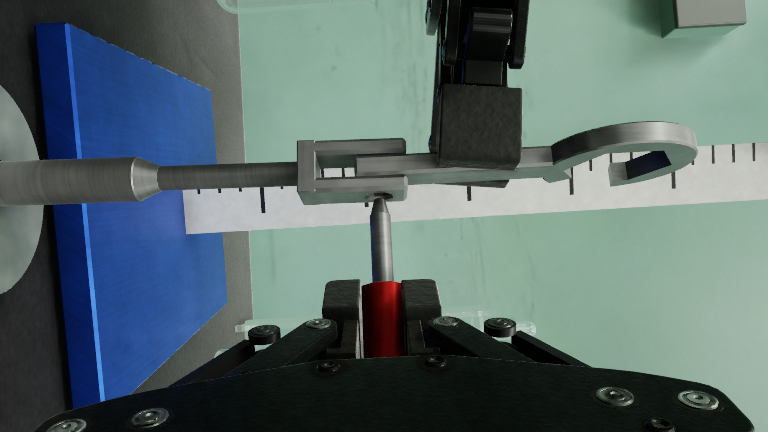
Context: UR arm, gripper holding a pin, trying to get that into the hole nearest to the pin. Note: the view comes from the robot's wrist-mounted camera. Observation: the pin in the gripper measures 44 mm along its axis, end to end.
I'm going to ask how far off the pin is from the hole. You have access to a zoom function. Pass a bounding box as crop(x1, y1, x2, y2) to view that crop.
crop(280, 150, 460, 330)
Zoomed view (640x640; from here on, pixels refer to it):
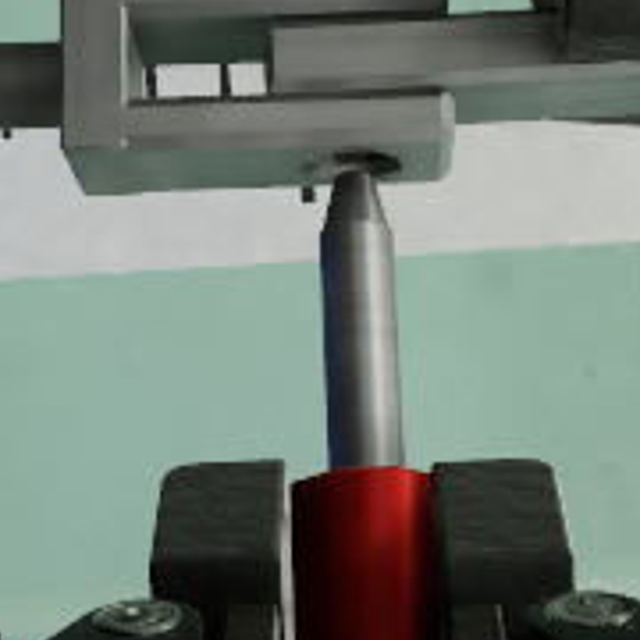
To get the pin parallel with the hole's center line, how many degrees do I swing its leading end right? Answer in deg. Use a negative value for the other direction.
0.7
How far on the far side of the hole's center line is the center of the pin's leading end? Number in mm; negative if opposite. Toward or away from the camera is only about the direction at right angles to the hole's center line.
0.3
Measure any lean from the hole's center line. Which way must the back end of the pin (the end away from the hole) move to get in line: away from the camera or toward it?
Away from the camera
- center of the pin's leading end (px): (353, 175)
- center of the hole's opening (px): (350, 164)
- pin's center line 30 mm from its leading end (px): (373, 612)
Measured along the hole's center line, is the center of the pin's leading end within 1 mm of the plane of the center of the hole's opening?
yes
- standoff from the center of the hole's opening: 0.7 mm
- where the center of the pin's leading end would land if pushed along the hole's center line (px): (353, 165)
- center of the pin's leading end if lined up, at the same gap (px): (351, 174)
